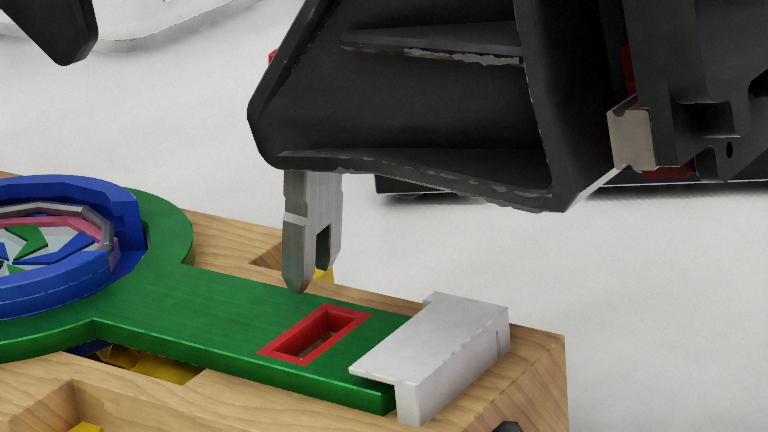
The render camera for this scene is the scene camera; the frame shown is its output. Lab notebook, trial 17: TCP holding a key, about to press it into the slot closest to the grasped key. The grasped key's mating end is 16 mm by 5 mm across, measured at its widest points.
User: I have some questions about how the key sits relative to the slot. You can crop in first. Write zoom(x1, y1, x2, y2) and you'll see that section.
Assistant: zoom(160, 142, 450, 432)
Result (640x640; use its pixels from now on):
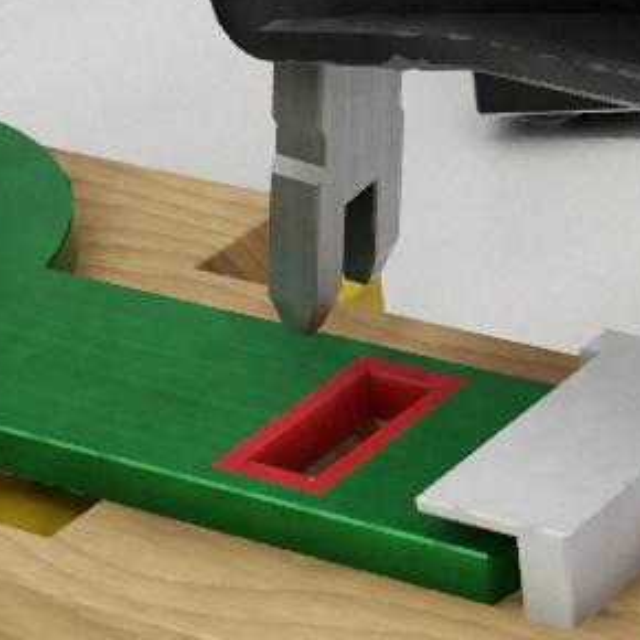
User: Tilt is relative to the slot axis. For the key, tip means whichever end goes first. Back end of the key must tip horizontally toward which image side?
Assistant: Left
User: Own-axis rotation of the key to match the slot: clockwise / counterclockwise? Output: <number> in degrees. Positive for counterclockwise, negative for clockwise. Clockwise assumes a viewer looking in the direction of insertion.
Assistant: -7
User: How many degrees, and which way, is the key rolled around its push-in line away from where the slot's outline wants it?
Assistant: 7° counterclockwise.
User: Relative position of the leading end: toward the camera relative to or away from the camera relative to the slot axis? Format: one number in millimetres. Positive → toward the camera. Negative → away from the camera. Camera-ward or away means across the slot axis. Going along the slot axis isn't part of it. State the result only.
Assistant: -12
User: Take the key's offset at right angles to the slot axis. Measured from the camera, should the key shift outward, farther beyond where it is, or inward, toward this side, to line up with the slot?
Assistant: Inward
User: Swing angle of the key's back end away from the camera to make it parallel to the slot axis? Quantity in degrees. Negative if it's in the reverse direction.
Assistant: +5
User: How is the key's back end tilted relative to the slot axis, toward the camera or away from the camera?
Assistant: toward
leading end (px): (333, 303)
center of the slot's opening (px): (343, 422)
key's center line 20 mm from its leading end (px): (339, 109)
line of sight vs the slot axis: 62°
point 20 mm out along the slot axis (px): (318, 219)
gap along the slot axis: 6 mm
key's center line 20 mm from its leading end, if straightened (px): (309, 102)
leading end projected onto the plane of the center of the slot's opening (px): (340, 363)
